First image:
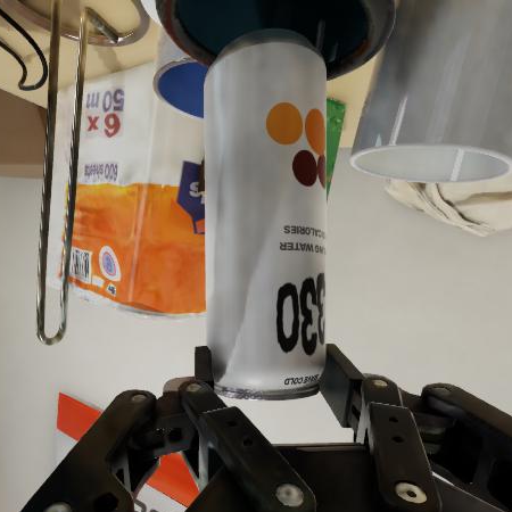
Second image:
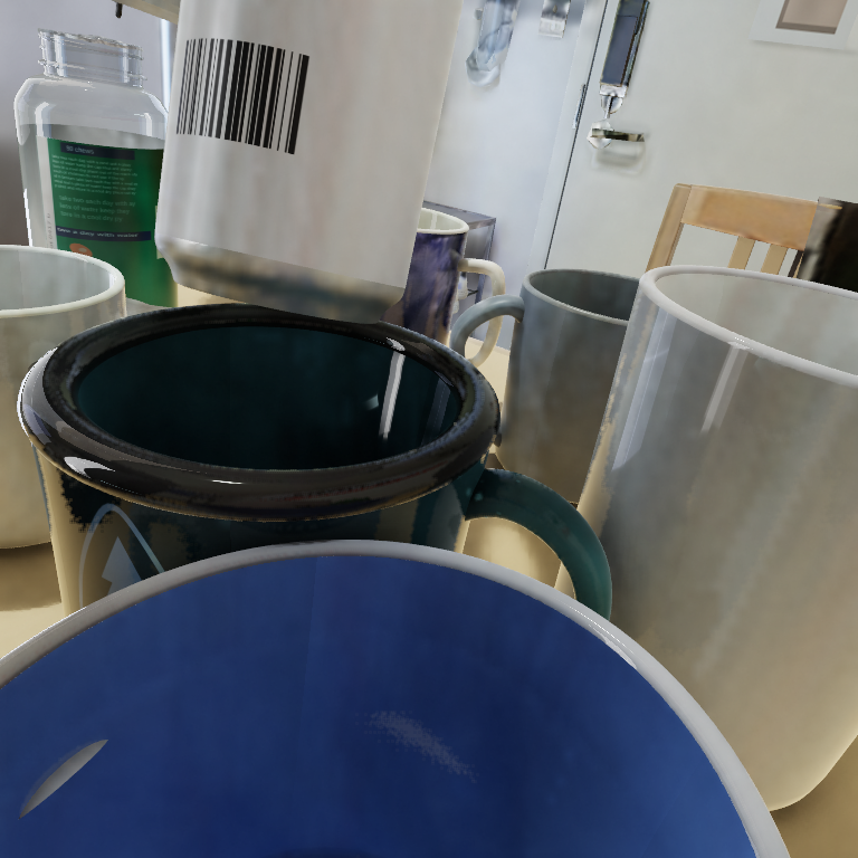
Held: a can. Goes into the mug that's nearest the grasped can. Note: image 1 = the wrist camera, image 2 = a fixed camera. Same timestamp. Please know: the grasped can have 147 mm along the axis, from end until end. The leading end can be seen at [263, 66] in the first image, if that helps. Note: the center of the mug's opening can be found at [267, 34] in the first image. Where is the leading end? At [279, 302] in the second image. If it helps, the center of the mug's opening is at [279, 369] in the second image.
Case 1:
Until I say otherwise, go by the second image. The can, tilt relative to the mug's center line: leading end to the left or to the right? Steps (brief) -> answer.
Leading end at [279, 302]
50 mm back along its center line: [319, 63]
If it were straight, that would be at [292, 47]
The difference has a component of 29.2 px to the right
At about 5.18 px/mm, that's 29.2 / 5.18 = 5.6 mm
Its rear end leans asin(5.6 / 50) = 6° that way, so its leading end points to the left
=> left
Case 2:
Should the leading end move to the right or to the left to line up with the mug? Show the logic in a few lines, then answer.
Leading end at [279, 302], mug at [279, 369]
Gap along the axis ≈ 14.7 mm
Pushed straight in, it lands at [276, 362]
Its miss has a component of 3.1 px to the left
Scale that way ≈ 4.42 px/mm
Offset = 3.1 / 4.42 = 0.7 mm
=> right
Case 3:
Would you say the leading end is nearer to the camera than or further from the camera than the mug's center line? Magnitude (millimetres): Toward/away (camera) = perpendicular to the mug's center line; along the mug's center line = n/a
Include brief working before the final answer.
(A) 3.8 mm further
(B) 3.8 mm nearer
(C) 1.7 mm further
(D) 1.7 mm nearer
The second image: leading end at [279, 302], mug at [279, 369]
The first image: leading end at [263, 66], mug at [267, 34]
Let g be the gap along the axis, d the offset away from the second image's camera, and s the offset to the right in the second image
s ≈ -0.7 mm
In the second image it looks 15.0 mm out along the axis: 0.92 g + 0.4 d = 15.0
In the first image it looks 11.5 mm out along the axis: 0.9 g - 0.42 d + 0.15 s = 11.5
Solving: g = 14.7 mm, d = 3.8 mm
=> A
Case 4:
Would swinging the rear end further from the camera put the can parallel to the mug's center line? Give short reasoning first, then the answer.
If it were straight, the can would be seen about 72° from end-on
It's seen about 86° from end-on
Its rear end leans 86 - 72 = 14° further from the camera, so its leading end points nearer to the camera
=> no
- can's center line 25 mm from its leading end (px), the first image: [264, 122]
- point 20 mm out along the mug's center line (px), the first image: [259, 83]
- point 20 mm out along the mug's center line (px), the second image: [284, 284]
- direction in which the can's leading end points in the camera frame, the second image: [-0.21, 0.95, 0.21]
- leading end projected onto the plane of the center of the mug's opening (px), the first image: [269, 29]
